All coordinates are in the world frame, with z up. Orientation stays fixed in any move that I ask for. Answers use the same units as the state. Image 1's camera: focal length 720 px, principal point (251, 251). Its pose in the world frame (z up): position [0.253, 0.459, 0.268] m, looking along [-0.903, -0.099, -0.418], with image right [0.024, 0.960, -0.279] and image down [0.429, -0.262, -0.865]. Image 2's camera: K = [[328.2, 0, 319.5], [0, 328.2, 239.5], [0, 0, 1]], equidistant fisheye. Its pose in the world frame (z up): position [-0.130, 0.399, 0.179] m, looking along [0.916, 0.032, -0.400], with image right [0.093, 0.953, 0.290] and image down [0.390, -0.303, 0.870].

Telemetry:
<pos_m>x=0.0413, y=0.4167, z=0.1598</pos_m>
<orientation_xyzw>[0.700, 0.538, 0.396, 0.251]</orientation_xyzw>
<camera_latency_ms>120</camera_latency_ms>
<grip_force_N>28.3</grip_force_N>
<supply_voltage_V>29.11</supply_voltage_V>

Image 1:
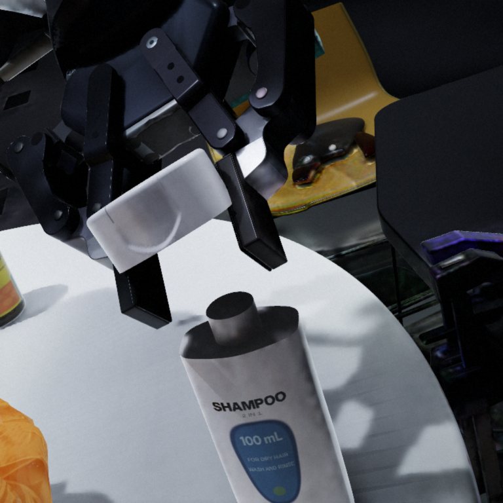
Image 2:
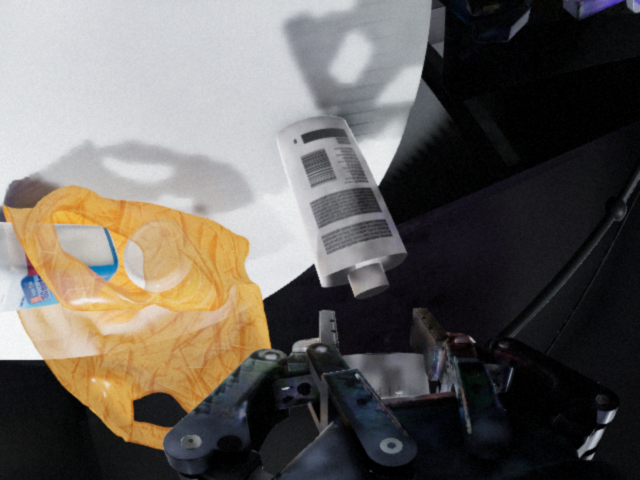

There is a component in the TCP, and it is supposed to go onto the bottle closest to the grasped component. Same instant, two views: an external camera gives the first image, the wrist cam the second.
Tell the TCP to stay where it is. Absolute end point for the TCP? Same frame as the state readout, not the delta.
x=0.0413, y=0.4167, z=0.1598
